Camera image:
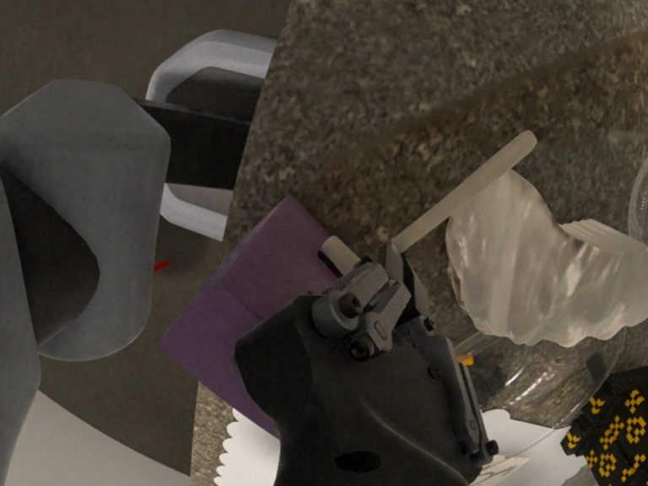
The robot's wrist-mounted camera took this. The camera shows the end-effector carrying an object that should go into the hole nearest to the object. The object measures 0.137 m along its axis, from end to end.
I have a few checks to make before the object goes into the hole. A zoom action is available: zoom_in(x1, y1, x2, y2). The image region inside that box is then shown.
zoom_in(240, 30, 580, 370)
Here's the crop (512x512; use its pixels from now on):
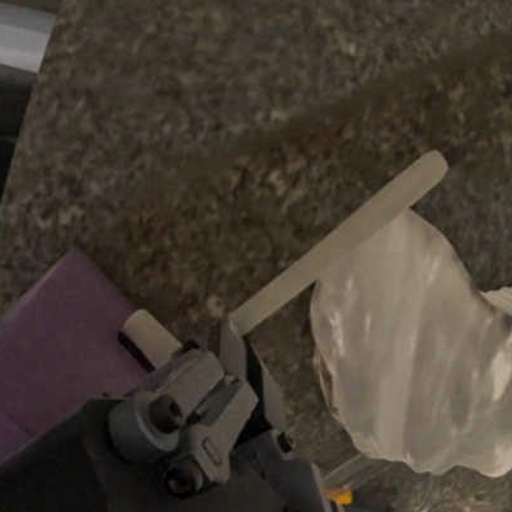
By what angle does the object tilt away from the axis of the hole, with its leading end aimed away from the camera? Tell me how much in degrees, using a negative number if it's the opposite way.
-0.5
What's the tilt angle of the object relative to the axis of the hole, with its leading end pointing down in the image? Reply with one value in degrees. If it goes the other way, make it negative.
-1.0
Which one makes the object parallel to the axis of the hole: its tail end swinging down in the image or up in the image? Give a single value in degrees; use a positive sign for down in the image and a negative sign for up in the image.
-1.0
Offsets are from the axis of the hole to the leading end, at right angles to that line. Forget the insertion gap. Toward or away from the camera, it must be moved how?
Away from the camera
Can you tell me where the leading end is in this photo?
[166, 378]
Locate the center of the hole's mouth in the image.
[163, 380]
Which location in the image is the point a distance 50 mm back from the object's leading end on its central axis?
[270, 299]
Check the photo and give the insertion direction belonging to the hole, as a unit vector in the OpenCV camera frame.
[-0.73, 0.61, 0.30]
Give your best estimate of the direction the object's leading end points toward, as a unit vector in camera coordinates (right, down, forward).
[-0.74, 0.60, 0.29]
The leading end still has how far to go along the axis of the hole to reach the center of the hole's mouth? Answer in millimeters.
5 mm
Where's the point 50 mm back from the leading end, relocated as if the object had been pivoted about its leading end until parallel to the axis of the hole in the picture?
[268, 298]
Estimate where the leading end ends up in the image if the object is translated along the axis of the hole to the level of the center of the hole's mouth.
[156, 385]
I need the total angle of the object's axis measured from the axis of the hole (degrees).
1.1°
